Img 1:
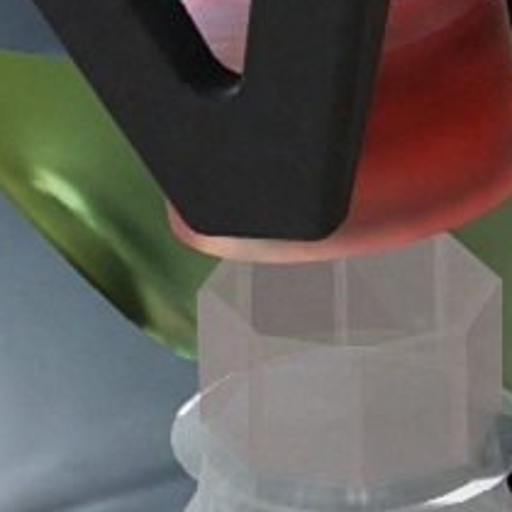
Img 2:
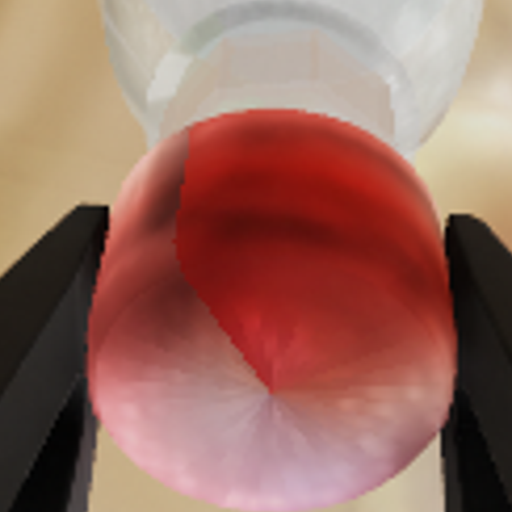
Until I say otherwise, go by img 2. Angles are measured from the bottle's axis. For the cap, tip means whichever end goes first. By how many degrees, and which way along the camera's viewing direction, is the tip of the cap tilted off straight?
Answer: 10° toward the camera
